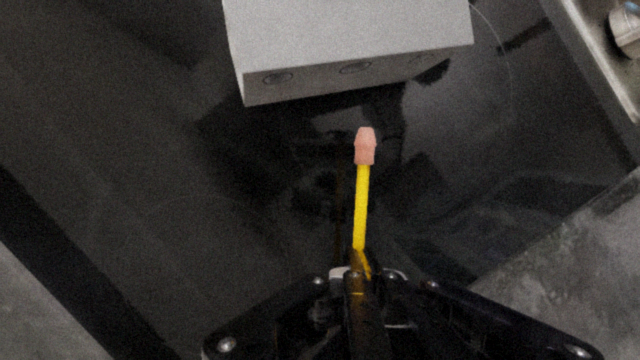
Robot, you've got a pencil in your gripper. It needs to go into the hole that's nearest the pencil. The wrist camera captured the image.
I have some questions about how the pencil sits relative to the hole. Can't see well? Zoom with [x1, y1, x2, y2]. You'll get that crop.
[290, 20, 520, 250]
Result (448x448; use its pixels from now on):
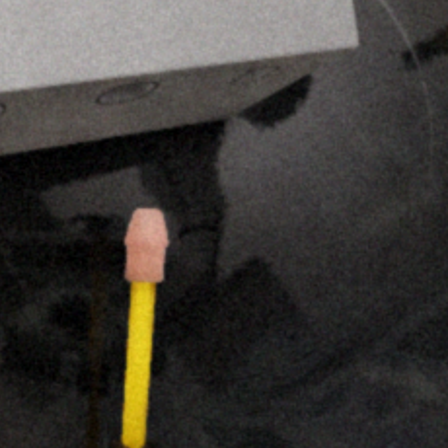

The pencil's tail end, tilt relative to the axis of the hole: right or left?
left

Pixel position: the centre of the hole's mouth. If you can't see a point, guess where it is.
(126, 93)

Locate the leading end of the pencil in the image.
(148, 209)

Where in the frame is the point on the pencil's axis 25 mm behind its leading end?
(143, 288)

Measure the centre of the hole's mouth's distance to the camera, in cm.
16.1 cm

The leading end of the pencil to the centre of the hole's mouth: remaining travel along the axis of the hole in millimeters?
35 mm

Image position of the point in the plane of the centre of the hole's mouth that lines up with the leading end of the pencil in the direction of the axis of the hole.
(125, 93)

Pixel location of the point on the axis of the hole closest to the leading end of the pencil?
(149, 208)
